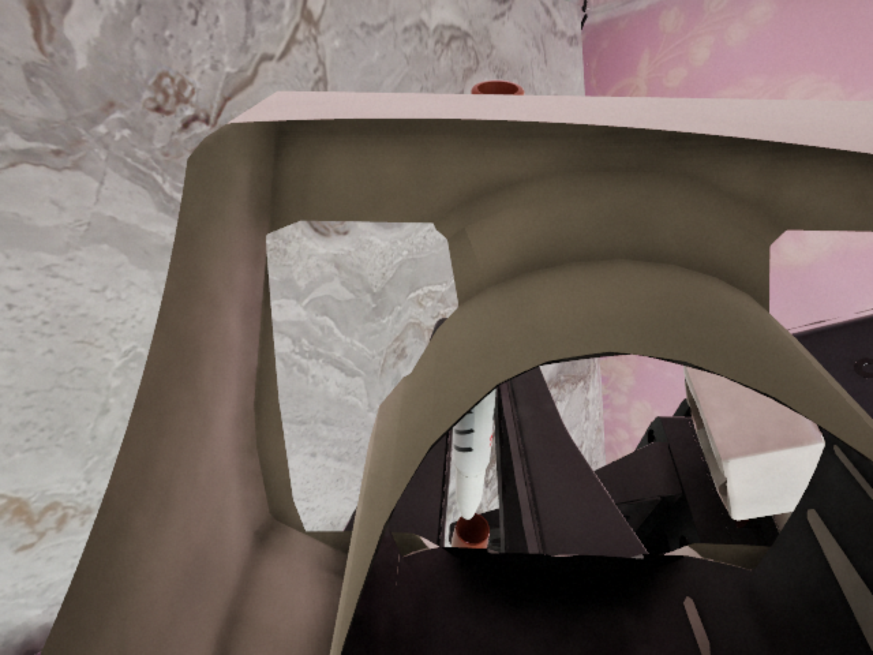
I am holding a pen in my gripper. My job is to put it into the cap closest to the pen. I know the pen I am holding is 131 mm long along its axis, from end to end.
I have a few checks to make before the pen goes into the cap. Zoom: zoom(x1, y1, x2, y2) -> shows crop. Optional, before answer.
zoom(410, 440, 550, 580)
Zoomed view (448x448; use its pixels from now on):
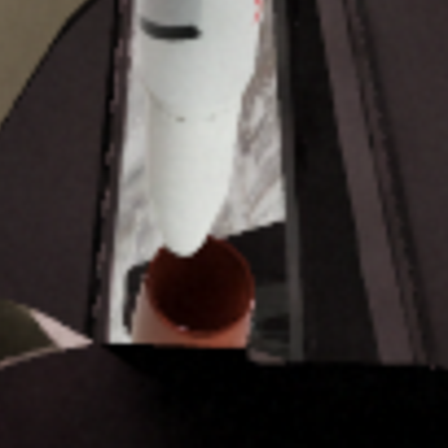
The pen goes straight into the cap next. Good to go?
No. Tilt the pen's tail end 4 deg right and 5 deg toward the camera, pivoting on its leading end. Shift the pen 2 mm right. Then push it straight in.
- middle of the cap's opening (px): (199, 284)
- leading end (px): (181, 251)
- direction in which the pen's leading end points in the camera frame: [0.00, 0.74, 0.67]
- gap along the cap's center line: 5 mm
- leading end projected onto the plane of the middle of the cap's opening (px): (177, 271)
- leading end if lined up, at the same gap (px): (203, 263)
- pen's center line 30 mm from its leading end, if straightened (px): (209, 103)
